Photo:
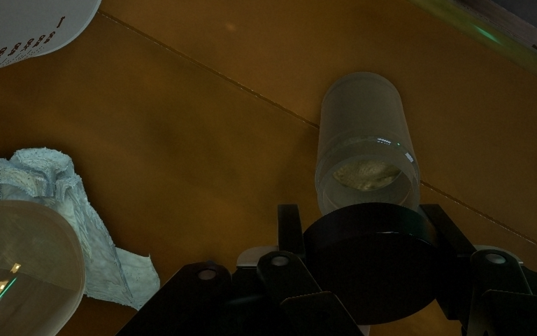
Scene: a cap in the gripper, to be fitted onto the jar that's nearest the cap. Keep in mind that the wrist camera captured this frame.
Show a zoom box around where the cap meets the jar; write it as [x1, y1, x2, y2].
[240, 76, 500, 336]
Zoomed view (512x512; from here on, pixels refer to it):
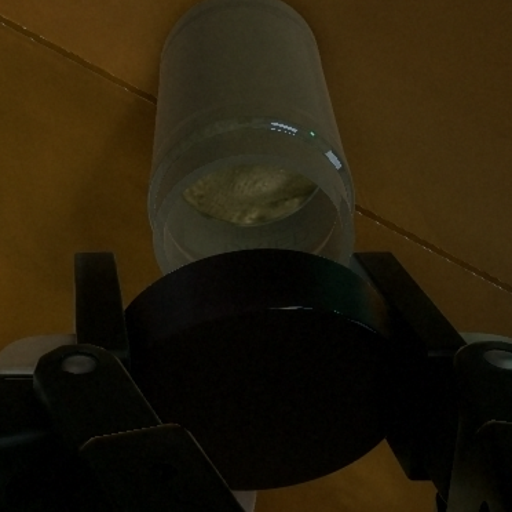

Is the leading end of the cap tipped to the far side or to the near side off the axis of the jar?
near side

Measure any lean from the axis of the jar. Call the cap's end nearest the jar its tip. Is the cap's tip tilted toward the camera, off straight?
Yes.

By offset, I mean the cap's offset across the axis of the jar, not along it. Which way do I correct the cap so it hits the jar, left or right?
right

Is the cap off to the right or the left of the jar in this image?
The left

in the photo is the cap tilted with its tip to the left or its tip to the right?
left

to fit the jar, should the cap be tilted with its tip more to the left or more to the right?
right

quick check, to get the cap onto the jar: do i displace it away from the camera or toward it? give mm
away from the camera, 4.3 mm

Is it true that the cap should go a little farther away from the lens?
Yes

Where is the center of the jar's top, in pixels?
(252,241)

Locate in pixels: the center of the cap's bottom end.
(247,348)

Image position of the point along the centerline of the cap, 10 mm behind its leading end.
(257,398)

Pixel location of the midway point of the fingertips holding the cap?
(227,298)

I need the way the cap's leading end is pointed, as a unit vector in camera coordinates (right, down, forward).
[0.00, -0.63, 0.77]

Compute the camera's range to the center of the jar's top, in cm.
19.0 cm

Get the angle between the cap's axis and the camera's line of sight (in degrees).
50.0°

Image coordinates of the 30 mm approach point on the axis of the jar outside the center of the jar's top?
(260,341)

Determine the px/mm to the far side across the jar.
4.3

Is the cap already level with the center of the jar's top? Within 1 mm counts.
no

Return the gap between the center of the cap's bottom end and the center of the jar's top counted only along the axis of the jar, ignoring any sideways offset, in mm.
36.7 mm

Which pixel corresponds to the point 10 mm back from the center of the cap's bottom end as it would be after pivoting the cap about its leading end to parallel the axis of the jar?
(250,391)

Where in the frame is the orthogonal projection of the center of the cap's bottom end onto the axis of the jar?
(262,368)
